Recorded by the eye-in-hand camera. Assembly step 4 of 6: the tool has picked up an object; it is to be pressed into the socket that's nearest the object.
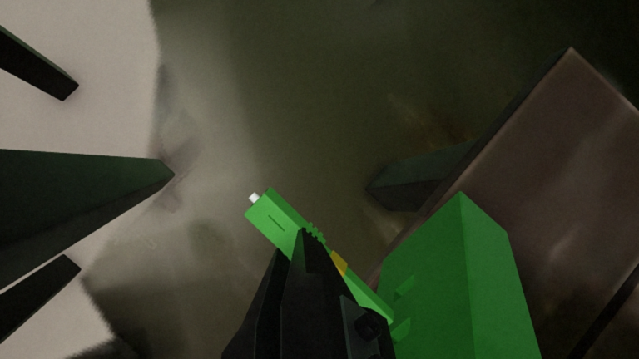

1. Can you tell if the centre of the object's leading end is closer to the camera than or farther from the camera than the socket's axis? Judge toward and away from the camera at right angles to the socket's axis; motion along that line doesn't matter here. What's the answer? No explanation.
Farther
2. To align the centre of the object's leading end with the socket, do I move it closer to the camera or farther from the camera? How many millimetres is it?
Closer, 2.1 mm
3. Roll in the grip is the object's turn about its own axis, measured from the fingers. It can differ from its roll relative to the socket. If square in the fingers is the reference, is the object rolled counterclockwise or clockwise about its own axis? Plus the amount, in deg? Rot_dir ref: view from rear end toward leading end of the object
Counterclockwise, 3°
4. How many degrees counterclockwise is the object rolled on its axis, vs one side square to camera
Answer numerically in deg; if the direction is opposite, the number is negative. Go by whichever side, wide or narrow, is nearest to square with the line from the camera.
-23
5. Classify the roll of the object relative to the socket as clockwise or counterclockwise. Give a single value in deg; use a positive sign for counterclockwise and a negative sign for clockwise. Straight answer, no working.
6
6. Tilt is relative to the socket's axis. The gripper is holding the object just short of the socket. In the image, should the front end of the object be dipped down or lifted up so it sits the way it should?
up
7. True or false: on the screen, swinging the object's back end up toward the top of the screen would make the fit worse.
True
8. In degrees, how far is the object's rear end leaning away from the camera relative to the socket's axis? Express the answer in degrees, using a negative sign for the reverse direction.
0
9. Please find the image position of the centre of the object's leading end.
(385, 324)
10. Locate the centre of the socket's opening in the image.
(398, 333)
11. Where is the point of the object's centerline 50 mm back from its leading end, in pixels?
(256, 200)
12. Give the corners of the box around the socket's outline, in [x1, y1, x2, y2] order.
[386, 315, 410, 351]
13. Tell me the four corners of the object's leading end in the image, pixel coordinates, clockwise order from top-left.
(376, 326), (394, 311), (394, 322), (375, 337)
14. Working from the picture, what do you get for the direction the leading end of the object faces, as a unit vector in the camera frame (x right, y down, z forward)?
[0.71, 0.70, 0.07]
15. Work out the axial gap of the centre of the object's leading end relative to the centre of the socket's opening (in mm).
3.9 mm
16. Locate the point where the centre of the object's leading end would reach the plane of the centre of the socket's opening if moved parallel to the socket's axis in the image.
(395, 332)
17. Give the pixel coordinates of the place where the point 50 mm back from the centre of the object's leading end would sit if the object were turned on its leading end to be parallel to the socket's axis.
(249, 207)
